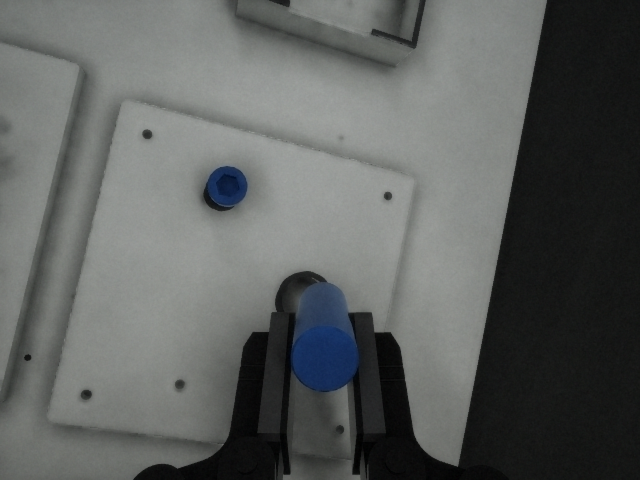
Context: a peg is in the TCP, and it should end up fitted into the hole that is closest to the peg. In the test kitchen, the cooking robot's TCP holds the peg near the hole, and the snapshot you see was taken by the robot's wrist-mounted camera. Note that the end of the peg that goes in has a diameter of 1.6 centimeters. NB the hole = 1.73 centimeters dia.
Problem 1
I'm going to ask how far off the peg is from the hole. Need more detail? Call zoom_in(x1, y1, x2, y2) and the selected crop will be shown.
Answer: zoom_in(250, 230, 430, 410)
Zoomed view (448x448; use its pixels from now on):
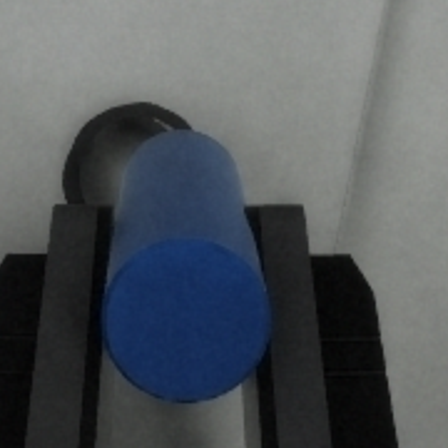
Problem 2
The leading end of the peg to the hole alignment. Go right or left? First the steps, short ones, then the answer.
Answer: Leading end at (181, 187), hole at (137, 175)
Gap along the axis ≈ 18.9 mm
Pushed straight in, it lands at (151, 172)
Its miss has a component of 13.3 px right
Scale that way ≈ 6.59 px/mm
Offset = 13.3 / 6.59 = 2.0 mm
=> Left
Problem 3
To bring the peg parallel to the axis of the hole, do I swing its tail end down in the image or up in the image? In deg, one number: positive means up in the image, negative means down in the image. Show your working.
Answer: Leading end at (181, 187)
50 mm back along its center line: (183, 321)
If it were straight, that would be at (307, 248)
The difference has a component of 71.4 px down in the image
At about 10.65 px/mm, that's 71.4 / 10.65 = 6.7 mm
Its tail end leans asin(6.7 / 50) = 8° that way, so its leading end points up in the image
=> 8
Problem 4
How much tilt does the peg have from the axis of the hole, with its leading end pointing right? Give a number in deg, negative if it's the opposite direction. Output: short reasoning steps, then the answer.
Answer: Leading end at (181, 187)
50 mm back along its center line: (183, 321)
If it were straight, that would be at (307, 248)
The difference has a component of 119.3 px left
At about 10.19 px/mm, that's 119.3 / 10.19 = 11.7 mm
Its tail end leans asin(11.7 / 50) = 14° that way, so its leading end points right
=> 14
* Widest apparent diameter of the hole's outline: 119 px
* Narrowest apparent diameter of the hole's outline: 114 px
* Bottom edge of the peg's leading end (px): (181, 245)
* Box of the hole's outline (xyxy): [80, 116, 194, 234]
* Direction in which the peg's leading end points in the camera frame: [0.00, -0.12, 0.99]
